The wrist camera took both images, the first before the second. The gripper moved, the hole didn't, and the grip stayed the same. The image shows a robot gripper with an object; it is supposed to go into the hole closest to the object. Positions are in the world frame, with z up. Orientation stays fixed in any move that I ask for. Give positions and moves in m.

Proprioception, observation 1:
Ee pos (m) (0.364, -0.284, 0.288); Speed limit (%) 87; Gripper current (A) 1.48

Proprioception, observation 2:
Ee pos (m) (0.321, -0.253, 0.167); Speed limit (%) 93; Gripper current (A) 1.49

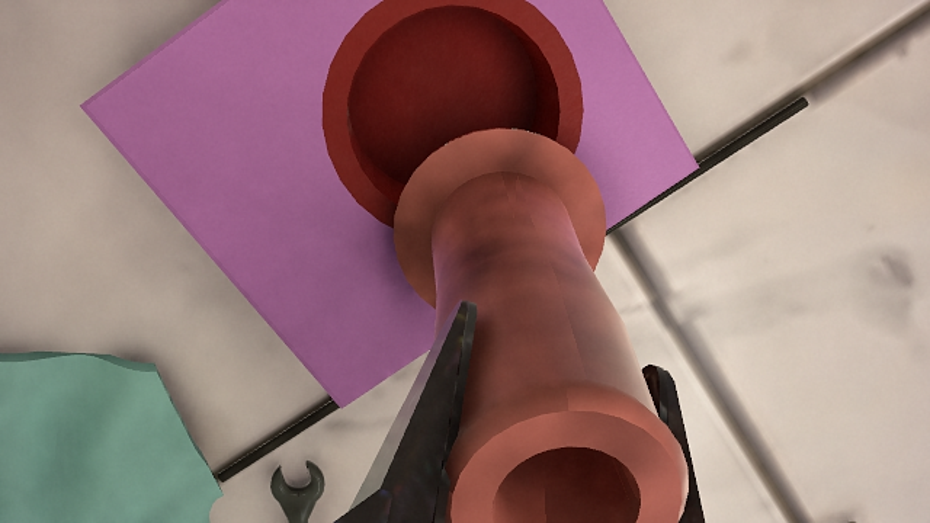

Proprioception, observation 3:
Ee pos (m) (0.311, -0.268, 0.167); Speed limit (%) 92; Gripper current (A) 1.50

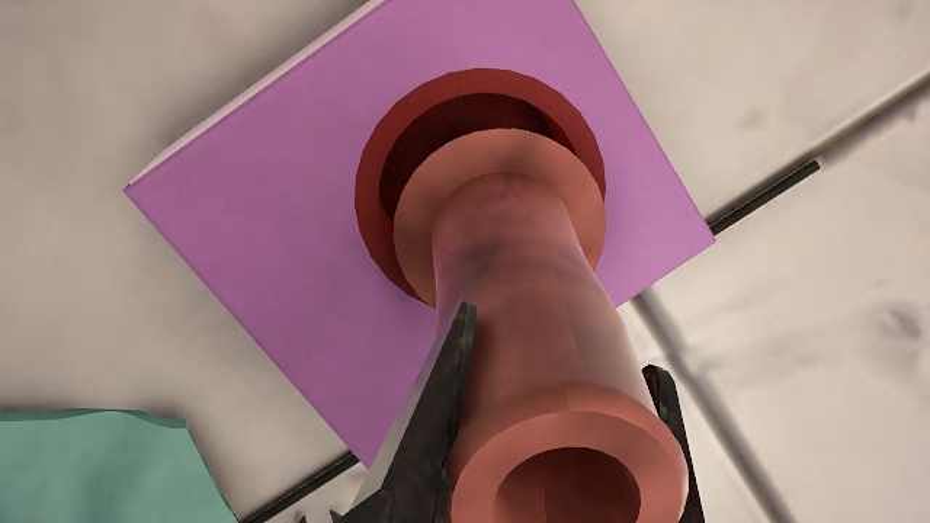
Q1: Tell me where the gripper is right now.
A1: (0.311, -0.268, 0.167)
